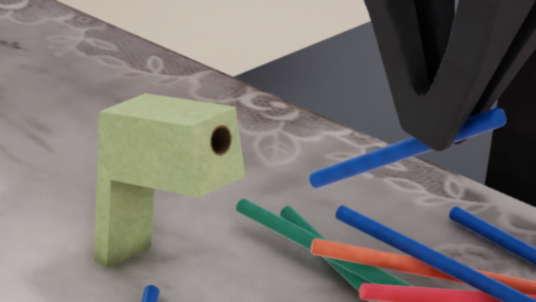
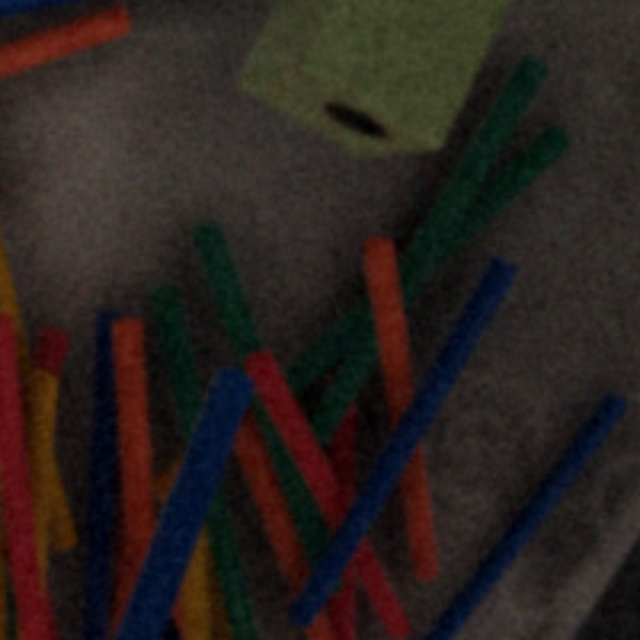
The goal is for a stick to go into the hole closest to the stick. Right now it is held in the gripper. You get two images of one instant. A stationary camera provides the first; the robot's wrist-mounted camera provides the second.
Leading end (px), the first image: (315, 180)
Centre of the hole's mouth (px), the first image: (220, 140)
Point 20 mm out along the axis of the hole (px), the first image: (272, 148)
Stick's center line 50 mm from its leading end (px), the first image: (433, 139)
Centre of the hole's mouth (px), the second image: (355, 120)
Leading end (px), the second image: (237, 375)
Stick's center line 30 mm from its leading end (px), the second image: (148, 611)
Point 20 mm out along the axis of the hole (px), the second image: (279, 279)
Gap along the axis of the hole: 31.5 mm
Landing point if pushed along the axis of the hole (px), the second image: (348, 140)
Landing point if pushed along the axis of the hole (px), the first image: (234, 165)
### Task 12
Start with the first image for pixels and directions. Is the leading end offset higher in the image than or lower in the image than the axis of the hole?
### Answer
Lower
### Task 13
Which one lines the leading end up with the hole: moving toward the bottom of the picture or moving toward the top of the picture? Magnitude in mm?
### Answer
Up, 6.4 mm
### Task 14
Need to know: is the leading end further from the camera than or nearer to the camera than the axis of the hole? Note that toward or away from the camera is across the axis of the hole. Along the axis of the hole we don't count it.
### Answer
Further
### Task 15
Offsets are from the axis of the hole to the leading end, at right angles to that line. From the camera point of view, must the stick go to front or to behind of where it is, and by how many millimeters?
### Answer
To front, 7.0 mm
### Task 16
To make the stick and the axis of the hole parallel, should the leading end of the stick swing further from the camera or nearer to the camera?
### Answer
Nearer
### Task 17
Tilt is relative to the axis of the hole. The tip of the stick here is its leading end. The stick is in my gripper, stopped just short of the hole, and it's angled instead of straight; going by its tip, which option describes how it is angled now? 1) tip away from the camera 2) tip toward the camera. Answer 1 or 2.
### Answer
1
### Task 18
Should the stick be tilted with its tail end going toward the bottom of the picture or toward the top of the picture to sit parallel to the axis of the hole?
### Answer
Down
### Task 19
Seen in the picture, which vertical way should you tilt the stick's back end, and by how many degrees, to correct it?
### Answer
Down, 18°
